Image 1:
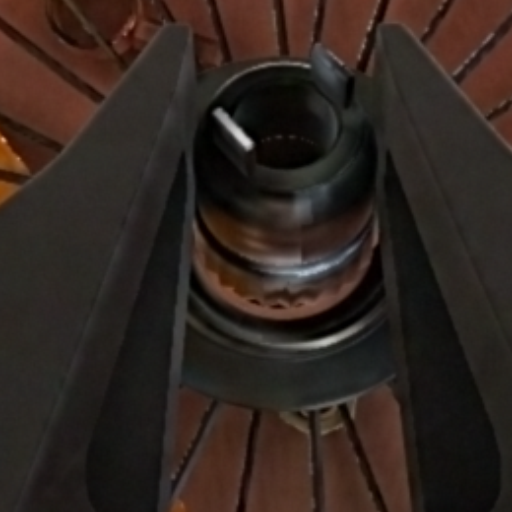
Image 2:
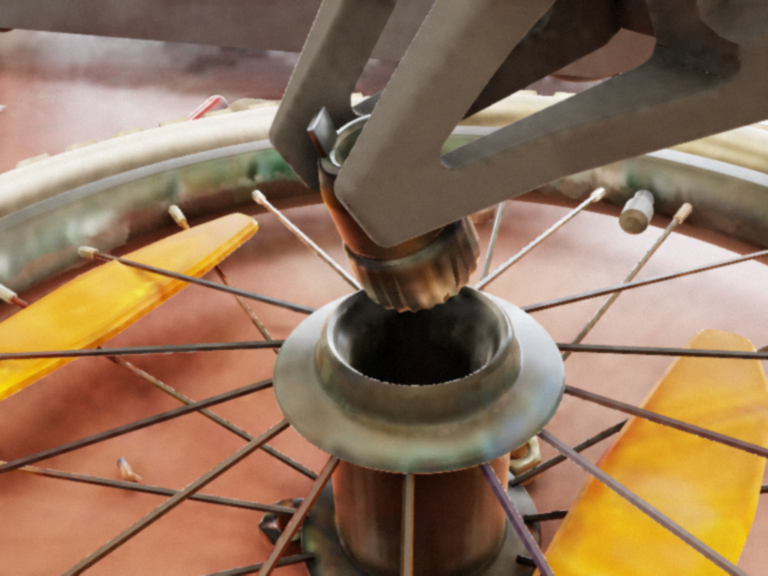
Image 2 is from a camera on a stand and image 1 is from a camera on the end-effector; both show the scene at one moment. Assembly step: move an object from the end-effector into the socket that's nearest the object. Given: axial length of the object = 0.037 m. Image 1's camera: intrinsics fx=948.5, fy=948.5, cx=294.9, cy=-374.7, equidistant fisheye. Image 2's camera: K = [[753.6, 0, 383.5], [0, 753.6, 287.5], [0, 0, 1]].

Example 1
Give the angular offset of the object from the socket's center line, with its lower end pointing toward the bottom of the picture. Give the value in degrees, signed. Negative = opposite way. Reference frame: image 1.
21.5
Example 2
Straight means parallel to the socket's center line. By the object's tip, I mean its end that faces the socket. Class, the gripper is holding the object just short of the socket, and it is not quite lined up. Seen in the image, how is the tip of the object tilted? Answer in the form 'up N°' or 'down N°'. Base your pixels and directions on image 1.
down 21.5°
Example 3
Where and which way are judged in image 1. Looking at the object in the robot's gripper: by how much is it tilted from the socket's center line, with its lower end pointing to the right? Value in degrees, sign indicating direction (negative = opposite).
1.2
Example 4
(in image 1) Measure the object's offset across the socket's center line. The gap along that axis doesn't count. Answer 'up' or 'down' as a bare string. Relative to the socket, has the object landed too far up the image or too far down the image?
down
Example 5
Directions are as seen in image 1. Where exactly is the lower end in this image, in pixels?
(286, 236)
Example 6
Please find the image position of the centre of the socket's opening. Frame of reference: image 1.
(283, 228)
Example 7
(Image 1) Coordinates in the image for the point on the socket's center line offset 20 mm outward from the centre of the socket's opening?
(284, 220)
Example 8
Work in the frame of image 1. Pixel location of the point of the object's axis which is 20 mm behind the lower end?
(284, 169)
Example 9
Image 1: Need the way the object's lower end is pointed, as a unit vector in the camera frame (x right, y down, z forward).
[0.00, 0.88, 0.48]
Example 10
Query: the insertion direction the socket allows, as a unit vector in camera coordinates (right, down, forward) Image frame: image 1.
[-0.02, 0.64, 0.77]
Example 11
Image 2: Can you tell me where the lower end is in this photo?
(423, 269)
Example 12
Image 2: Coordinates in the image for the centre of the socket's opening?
(416, 326)
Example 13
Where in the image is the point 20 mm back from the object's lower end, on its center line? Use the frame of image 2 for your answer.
(388, 192)
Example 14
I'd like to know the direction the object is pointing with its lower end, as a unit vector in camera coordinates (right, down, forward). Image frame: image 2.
[0.34, 0.65, 0.68]
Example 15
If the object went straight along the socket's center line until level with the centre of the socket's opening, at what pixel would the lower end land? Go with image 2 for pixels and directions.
(424, 323)
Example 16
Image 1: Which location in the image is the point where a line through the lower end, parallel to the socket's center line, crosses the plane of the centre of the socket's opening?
(285, 240)
